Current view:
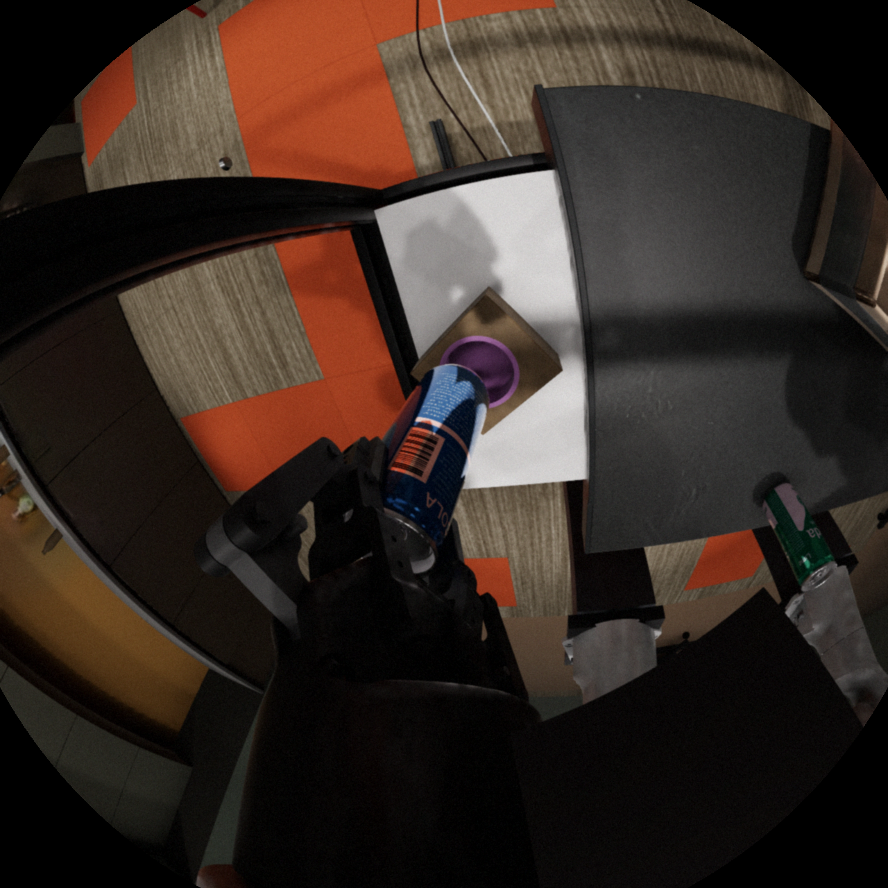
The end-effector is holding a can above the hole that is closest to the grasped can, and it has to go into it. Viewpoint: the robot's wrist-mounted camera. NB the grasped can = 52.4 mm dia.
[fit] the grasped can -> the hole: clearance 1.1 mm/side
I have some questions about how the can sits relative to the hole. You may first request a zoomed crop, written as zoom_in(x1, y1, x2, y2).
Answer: zoom_in(330, 350, 630, 650)
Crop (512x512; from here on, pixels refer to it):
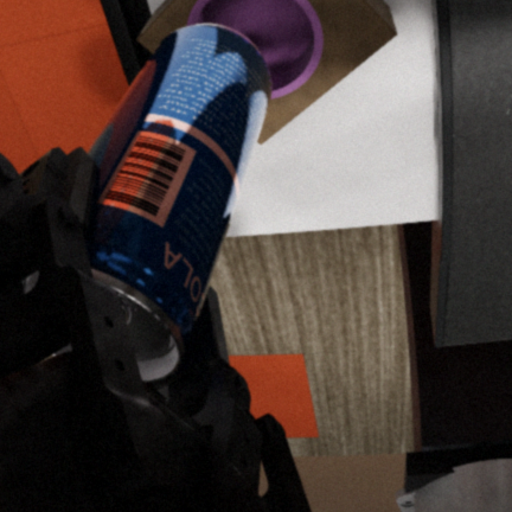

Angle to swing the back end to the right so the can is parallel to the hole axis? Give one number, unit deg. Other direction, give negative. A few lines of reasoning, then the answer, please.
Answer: Leading end at [214, 71]
50 mm back along its center line: [180, 142]
If it were straight, that would be at [193, 136]
The difference has a component of 11.3 px to the left
At about 2.79 px/mm, that's 11.3 / 2.79 = 4.1 mm
Its back end leans asin(4.1 / 50) = 5° that way, so its leading end points to the right
=> 5

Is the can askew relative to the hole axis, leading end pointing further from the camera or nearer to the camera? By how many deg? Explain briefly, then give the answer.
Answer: If it were straight, the can would be seen about 29° from end-on
It's seen about 34° from end-on
Its back end leans 34 - 29 = 5° further from the camera, so its leading end points nearer to the camera
=> 5 deg nearer

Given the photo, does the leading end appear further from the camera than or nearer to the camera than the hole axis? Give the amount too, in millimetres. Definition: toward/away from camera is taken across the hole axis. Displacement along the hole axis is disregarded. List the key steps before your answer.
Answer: Leading end at [214, 71], hole at [253, 40]
Gap along the axis ≈ 24.2 mm
Pushed straight in, it lands at [222, 47]
Its miss has a component of 14.7 px further from the camera
Scale that way ≈ 1.96 px/mm
Offset = 14.7 / 1.96 = 7.5 mm
=> 7.5 mm further
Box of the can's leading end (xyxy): [162, 21, 268, 116]
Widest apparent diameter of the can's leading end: 110 px
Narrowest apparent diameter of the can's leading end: 90 px
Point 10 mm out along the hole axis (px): [251, 49]
